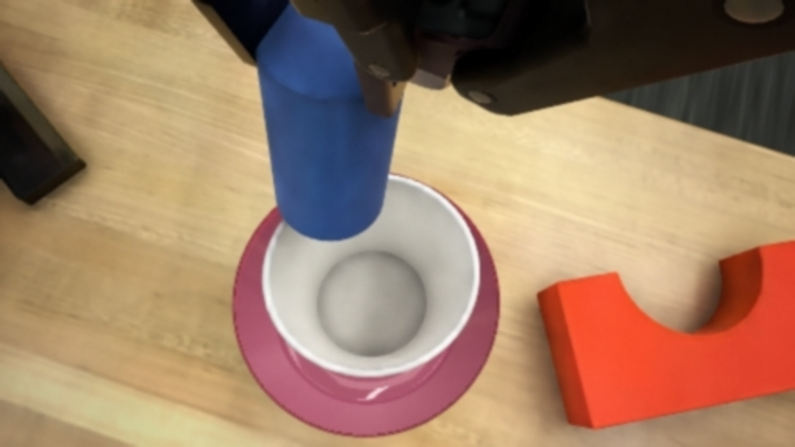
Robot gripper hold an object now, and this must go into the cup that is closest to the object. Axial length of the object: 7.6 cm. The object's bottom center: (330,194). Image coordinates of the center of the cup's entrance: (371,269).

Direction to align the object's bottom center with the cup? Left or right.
right

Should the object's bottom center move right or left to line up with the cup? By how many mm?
11.6 mm right

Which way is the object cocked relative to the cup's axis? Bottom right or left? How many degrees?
7° left

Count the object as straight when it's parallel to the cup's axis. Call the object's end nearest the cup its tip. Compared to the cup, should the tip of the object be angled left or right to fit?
Right.

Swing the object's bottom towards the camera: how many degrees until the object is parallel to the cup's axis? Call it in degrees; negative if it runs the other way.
-11

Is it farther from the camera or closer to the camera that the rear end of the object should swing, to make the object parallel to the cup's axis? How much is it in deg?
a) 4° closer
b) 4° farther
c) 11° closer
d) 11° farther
c

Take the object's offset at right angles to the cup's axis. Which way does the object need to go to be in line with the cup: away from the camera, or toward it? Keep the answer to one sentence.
It needs to go toward the camera.

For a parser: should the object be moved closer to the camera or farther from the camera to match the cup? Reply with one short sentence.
It should be moved closer to the camera.
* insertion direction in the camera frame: [-0.05, 0.28, 0.96]

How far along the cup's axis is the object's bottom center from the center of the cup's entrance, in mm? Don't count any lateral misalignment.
Unclear from nearly end-on: probably 0 to 11 mm. A look from the side would help.
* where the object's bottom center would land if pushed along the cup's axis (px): (331,200)
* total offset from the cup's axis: 31.2 mm
